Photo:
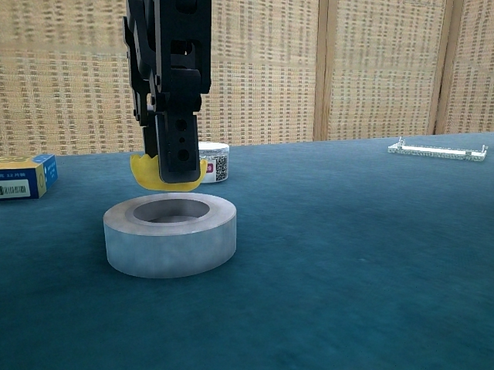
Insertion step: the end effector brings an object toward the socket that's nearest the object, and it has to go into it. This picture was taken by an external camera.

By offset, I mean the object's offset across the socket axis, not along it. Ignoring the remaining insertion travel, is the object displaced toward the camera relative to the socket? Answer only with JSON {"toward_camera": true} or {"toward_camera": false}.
{"toward_camera": false}

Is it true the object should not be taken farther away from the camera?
Yes

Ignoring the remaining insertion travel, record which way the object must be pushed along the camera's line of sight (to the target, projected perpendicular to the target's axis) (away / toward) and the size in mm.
Toward, 6.5 mm

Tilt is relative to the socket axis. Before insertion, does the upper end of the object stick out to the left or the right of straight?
right

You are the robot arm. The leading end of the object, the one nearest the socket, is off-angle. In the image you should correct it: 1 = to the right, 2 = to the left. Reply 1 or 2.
1

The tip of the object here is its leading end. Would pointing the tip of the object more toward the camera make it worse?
Yes

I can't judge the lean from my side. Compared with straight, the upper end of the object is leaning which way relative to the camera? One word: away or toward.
away

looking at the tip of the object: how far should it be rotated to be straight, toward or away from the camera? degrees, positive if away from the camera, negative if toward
+13°

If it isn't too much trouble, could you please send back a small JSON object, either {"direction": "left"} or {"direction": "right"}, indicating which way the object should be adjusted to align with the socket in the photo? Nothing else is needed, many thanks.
{"direction": "right"}

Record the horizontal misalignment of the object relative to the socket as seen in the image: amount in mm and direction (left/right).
1.9 mm left

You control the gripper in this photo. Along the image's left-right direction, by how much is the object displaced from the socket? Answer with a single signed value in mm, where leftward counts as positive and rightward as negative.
+1.9 mm
